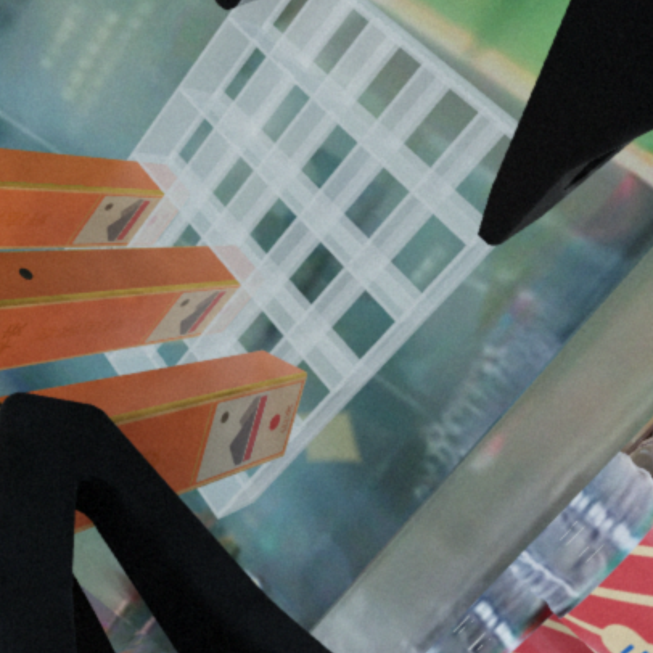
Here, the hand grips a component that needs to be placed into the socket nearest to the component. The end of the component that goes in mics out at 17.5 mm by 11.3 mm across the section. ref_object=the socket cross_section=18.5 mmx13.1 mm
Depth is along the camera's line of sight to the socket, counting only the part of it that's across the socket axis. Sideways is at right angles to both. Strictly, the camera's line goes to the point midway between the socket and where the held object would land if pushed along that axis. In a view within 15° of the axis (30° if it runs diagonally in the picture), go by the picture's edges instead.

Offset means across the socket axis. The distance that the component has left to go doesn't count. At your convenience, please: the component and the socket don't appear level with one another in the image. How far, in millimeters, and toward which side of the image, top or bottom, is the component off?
Toward the bottom, 0.7 mm
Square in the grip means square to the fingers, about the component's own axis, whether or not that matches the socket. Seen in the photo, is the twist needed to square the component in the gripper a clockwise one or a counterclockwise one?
It's a clockwise twist.
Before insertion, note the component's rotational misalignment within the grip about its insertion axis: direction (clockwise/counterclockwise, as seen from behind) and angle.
Counterclockwise, 24°
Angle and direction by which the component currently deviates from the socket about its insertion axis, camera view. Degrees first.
25° counterclockwise
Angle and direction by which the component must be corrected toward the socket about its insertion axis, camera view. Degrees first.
25° clockwise
